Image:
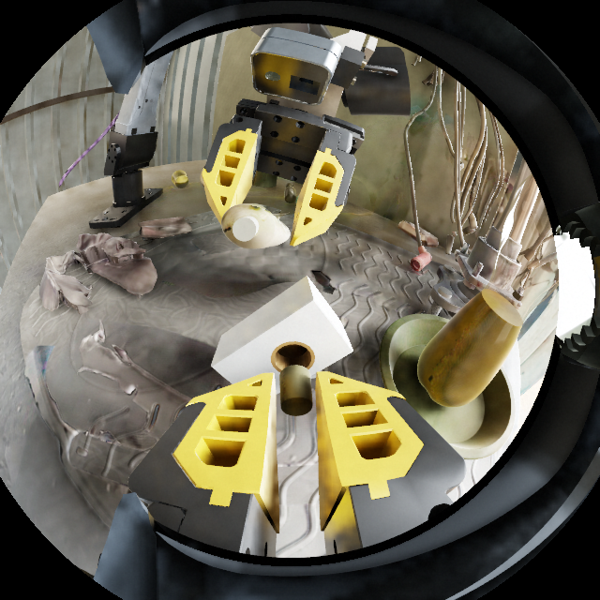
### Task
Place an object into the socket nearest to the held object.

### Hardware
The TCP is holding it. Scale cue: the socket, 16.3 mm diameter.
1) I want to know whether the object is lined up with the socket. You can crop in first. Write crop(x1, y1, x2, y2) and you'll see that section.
crop(250, 340, 350, 440)
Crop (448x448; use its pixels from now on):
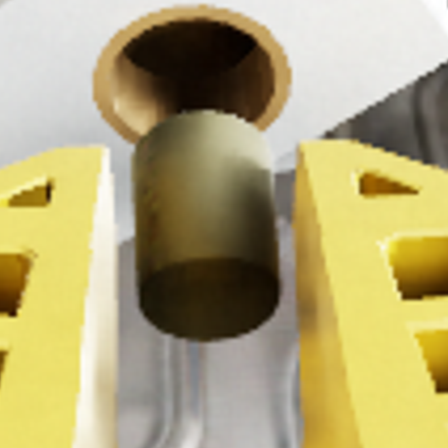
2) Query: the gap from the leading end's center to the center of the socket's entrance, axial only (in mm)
4.2 mm
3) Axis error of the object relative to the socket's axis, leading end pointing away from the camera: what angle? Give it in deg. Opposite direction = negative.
0
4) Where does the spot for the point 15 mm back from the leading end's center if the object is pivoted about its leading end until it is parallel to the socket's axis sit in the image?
(210, 276)
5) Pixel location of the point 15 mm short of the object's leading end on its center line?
(208, 276)
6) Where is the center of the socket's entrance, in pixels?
(192, 85)
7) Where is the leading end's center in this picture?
(201, 161)
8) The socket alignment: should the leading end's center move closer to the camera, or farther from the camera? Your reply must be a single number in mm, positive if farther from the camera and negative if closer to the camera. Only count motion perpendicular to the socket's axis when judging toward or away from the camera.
-6.4
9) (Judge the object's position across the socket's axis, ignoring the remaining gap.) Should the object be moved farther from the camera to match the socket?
No
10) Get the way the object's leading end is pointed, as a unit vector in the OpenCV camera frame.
[-0.05, -0.43, 0.90]
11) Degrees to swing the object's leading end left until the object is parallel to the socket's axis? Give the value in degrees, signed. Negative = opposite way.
1
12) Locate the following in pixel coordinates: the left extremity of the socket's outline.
(107, 90)
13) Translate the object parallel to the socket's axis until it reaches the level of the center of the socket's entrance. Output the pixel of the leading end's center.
(199, 133)
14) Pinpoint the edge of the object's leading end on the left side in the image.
(130, 165)
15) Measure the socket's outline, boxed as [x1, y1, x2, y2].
[108, 18, 275, 146]
